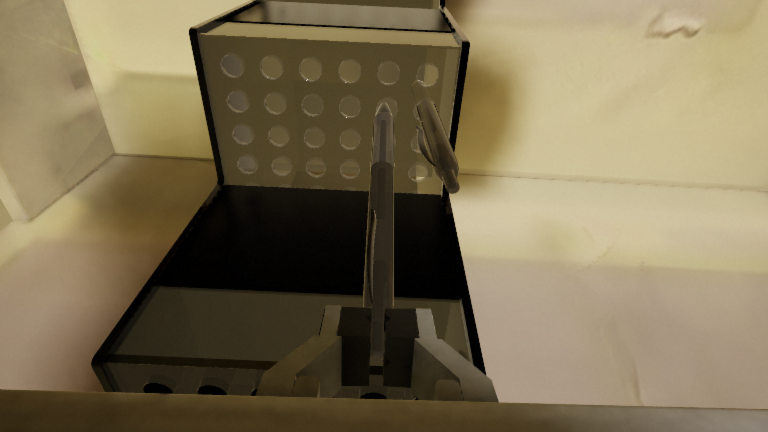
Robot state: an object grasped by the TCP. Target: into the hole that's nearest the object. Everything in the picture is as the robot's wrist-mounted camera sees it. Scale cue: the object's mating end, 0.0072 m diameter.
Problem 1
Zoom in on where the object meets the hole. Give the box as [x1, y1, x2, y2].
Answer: [320, 30, 420, 130]
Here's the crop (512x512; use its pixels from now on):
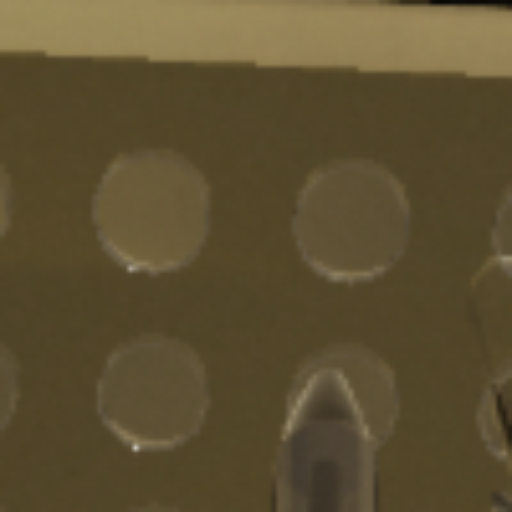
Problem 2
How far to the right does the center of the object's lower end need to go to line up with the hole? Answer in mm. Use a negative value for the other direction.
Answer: 2
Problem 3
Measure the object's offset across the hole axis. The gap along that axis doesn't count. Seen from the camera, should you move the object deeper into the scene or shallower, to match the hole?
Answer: Deeper
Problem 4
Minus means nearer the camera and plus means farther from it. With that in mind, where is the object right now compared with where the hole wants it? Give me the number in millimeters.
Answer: -4 mm
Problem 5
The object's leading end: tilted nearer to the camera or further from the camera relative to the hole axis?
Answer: Nearer
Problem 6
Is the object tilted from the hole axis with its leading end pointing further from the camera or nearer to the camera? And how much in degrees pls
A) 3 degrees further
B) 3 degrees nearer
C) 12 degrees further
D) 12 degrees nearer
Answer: D
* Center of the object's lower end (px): [328, 379]
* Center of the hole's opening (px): [343, 407]
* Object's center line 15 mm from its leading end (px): [326, 460]
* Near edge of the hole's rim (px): [346, 357]
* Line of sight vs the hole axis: 20 degrees
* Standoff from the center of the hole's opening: 3 mm
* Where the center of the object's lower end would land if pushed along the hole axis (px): [329, 370]
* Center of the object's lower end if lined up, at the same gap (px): [342, 416]
